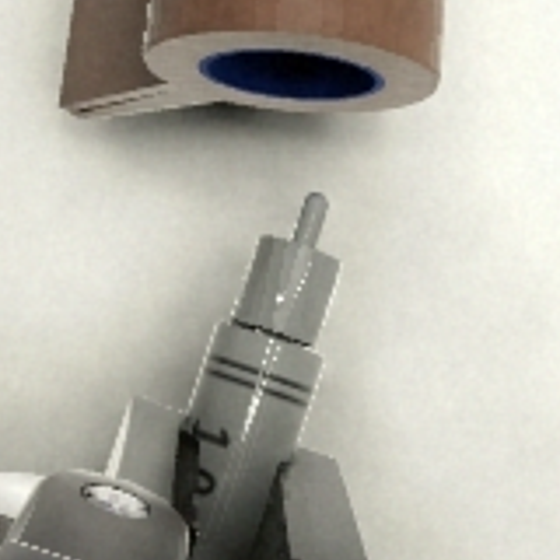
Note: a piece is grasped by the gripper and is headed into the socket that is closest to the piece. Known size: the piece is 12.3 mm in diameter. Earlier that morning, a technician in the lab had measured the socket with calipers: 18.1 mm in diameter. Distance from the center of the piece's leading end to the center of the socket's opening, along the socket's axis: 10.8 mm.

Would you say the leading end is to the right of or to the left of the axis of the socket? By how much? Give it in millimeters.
right, 4.2 mm
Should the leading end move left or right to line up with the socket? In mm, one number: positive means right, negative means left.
-4.2
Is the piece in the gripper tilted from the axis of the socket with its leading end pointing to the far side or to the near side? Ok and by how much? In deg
0 degrees
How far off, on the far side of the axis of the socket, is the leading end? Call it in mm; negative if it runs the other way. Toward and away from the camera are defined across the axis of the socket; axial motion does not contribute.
+7.8
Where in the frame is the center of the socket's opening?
(291,76)
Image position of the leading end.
(320,192)
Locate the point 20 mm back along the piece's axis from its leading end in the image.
(261,370)
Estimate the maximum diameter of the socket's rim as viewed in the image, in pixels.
171 px
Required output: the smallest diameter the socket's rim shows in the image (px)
45 px
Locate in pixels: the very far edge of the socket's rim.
(290,97)
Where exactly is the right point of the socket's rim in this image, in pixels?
(376,84)
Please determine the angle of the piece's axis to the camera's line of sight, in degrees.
80 degrees
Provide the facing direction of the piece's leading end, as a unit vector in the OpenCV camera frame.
[0.31, -0.92, 0.25]
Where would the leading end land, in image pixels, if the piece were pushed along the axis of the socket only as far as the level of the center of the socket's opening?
(328,98)
